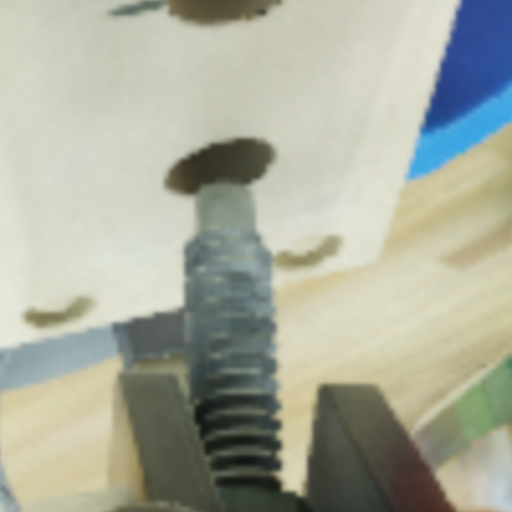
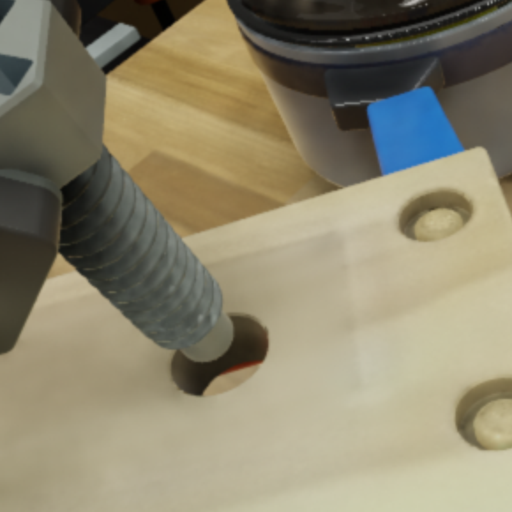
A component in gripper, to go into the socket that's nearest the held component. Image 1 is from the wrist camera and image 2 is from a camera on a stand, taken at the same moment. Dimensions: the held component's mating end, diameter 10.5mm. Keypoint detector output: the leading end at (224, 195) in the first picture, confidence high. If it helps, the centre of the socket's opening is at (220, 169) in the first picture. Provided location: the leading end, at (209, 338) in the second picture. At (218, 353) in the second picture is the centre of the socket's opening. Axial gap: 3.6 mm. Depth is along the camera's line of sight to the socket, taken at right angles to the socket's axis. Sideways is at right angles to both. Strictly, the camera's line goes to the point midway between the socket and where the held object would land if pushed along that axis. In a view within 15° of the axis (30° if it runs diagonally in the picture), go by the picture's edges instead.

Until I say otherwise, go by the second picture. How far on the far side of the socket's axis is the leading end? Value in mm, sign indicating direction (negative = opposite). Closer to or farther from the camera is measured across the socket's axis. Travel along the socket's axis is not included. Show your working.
The second picture: leading end at (209, 338), socket at (218, 353)
The first picture: leading end at (224, 195), socket at (220, 169)
Let g be the gap along the axis, d the offset away from the second picture's camera, and s the offset to the right in the second picture
s ≈ -0.1 mm
In the second picture it looks 2.3 mm out along the axis: 0.74 g + 0.68 d = 2.3
In the first picture it looks -0.5 mm across the axis (right is positive): 0.99 d + 0.14 s = -0.5
Solving: g = 3.6 mm, d = -0.5 mm
Answer: -0.5
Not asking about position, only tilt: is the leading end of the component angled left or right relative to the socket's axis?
Right
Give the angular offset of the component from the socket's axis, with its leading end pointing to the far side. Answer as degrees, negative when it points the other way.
11
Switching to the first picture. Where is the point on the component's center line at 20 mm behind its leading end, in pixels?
(231, 342)
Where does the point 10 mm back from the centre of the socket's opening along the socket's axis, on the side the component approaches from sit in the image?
(242, 239)
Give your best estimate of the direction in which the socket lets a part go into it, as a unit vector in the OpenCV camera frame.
[-0.18, -0.91, 0.37]
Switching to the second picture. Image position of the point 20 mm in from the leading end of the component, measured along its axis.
(134, 258)
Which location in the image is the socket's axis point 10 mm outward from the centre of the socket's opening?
(189, 302)
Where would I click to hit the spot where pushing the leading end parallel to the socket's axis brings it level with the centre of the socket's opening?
(219, 355)
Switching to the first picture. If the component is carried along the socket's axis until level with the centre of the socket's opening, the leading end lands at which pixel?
(216, 170)
